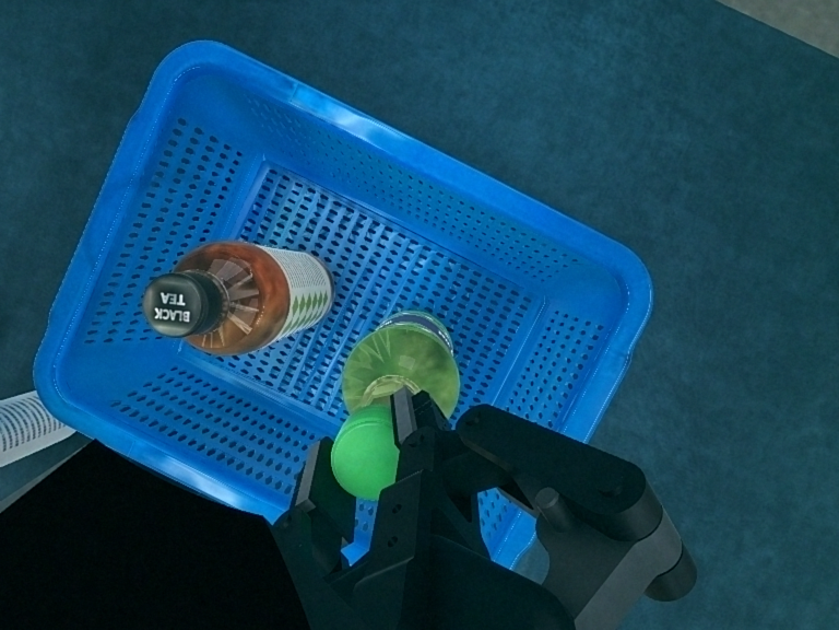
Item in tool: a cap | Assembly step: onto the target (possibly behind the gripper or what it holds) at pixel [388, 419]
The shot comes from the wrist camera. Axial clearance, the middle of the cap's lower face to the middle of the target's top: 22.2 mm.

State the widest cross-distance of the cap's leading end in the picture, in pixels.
80 px

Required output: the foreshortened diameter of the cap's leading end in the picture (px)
77 px

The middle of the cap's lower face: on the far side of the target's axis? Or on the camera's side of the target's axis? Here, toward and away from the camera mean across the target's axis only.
far side

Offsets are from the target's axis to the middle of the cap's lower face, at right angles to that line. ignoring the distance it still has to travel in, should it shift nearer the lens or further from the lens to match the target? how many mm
nearer the lens, 3 mm

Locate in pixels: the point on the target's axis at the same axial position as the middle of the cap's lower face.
(382, 437)

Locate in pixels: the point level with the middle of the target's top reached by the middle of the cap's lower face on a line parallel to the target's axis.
(385, 424)

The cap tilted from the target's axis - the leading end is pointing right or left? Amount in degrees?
right, 0.4°

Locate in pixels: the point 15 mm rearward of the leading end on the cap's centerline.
(373, 457)

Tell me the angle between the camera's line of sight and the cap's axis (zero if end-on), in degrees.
20.8°

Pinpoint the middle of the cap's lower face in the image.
(378, 443)

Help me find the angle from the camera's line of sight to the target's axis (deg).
18.7°

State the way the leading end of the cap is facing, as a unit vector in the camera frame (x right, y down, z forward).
[0.04, -0.07, 1.00]
